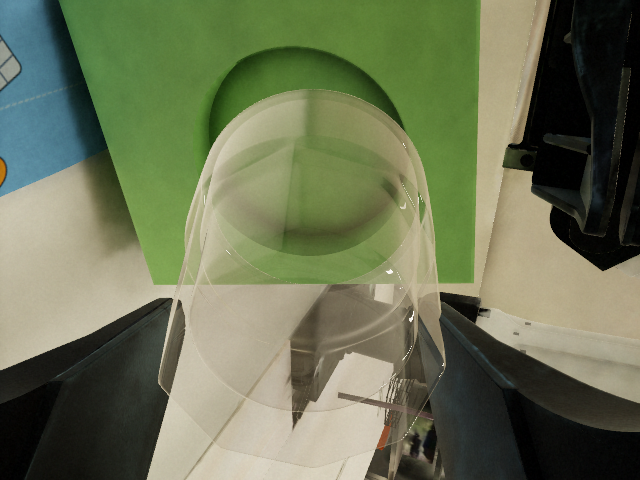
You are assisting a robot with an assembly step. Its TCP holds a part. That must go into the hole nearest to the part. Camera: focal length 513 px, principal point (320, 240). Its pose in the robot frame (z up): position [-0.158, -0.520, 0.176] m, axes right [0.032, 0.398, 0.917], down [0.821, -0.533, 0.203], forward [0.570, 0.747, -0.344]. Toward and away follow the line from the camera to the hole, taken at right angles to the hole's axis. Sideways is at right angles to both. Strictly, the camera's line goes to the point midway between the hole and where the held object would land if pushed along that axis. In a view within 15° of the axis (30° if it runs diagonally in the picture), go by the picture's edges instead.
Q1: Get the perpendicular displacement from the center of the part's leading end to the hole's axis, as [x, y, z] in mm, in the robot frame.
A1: [-10.8, -1.0, -8.1]
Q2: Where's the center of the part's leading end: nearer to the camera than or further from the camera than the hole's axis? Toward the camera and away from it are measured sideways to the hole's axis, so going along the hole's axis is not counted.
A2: further
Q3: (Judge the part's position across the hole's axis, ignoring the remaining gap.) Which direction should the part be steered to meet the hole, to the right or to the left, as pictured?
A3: It should be steered to the left.
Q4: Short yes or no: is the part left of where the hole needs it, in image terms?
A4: No
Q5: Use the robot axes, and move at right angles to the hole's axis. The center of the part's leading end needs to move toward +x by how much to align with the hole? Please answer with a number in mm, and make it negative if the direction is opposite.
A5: -10.8
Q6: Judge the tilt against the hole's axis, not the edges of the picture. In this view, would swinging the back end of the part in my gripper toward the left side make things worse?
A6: No
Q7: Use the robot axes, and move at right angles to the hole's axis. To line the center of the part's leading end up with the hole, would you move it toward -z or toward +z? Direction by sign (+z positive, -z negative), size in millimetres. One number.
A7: -8.1
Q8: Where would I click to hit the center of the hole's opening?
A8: (297, 162)
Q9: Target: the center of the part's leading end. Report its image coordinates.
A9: (314, 200)
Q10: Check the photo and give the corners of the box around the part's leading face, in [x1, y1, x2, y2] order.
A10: [203, 87, 425, 290]
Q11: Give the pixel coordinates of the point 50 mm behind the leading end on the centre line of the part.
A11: (307, 274)
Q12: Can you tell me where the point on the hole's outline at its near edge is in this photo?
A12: (346, 59)
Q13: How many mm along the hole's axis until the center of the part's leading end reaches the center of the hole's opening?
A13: 10.7 mm
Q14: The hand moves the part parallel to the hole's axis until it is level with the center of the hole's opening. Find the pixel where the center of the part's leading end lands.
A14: (318, 188)
